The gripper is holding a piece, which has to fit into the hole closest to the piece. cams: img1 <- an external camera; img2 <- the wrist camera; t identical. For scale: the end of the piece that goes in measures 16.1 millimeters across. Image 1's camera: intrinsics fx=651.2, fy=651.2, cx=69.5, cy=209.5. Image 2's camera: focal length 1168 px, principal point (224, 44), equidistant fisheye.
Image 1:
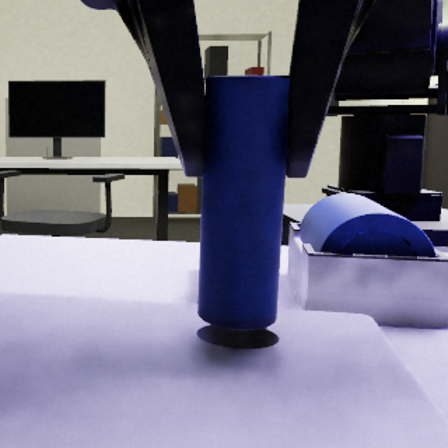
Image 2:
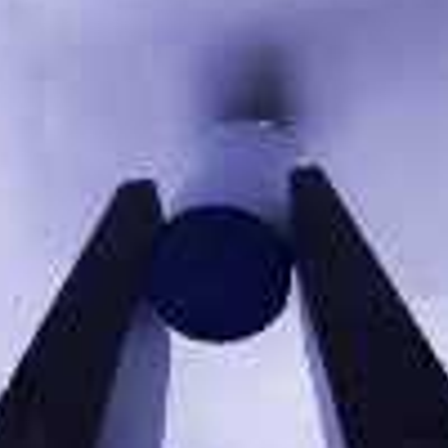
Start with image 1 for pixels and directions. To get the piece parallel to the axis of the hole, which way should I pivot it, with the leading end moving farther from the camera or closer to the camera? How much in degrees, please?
Closer, 5°
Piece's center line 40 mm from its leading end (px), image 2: (225, 251)
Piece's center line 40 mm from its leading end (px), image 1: (245, 125)
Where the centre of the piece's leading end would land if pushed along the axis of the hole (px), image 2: (249, 163)
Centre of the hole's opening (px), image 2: (247, 172)
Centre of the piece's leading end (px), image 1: (236, 316)
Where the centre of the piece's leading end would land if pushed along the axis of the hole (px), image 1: (235, 337)
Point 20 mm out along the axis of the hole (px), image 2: (241, 218)
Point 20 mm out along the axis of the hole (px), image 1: (240, 242)
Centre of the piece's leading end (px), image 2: (247, 172)
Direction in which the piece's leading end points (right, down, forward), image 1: [0.01, 0.98, 0.21]
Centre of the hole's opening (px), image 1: (237, 335)
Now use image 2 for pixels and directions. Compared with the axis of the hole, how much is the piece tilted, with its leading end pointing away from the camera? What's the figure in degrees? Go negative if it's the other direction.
5
